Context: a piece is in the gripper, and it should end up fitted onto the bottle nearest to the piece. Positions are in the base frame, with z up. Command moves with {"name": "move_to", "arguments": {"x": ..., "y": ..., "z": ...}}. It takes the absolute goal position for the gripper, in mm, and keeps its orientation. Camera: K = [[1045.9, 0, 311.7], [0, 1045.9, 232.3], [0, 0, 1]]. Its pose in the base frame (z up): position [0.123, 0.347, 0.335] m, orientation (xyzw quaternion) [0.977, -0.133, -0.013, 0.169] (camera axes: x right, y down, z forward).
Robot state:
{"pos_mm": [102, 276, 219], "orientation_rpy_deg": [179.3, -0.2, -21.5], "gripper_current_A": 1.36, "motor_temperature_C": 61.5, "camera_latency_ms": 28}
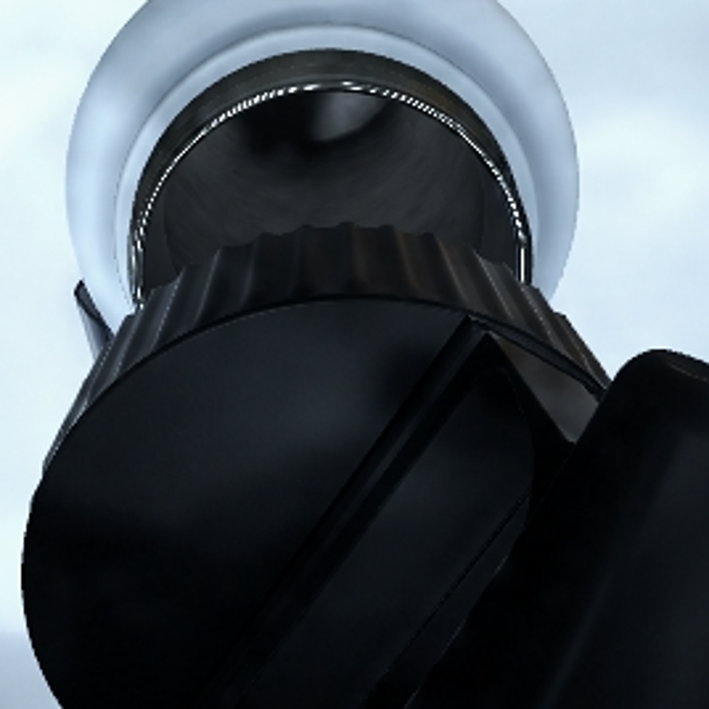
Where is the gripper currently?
[102, 276, 219]

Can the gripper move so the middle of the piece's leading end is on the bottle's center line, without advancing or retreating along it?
{"name": "move_to", "arguments": {"x": 106, "y": 292, "z": 219}}
